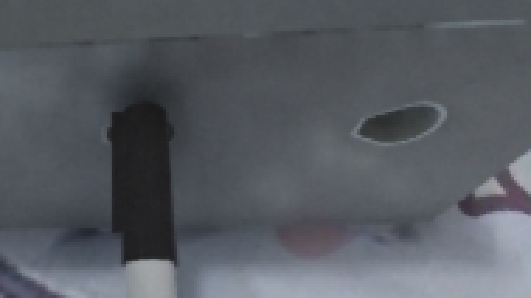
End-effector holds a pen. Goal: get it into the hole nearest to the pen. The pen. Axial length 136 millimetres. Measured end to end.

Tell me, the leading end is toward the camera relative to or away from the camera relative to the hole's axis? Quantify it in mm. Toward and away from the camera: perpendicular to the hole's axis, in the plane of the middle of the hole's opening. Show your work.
Leading end at (139,112), hole at (140,133)
Gap along the axis ≈ 1.9 mm
Pushed straight in, it lands at (139,105)
Its miss has a component of 28.2 px toward the camera
Scale that way ≈ 2.56 px/mm
Offset = 28.2 / 2.56 = 11.0 mm
Answer: Toward, 11.0 mm
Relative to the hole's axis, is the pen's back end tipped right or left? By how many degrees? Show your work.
Leading end at (139,112)
30 mm back along its center line: (144,244)
If it were straight, that would be at (141,239)
The difference has a component of 3.0 px right
At about 5.23 px/mm, that's 3.0 / 5.23 = 0.6 mm
Its back end leans asin(0.6 / 30) = 1° that way, so its leading end points left
Answer: Right, 1°
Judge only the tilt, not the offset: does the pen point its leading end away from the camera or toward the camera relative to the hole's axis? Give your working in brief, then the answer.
If it were straight, the pen would be seen about 52° from end-on
It's seen about 58° from end-on
Its back end leans 58 - 52 = 6° away from the camera, so its leading end points toward the camera
Answer: Toward
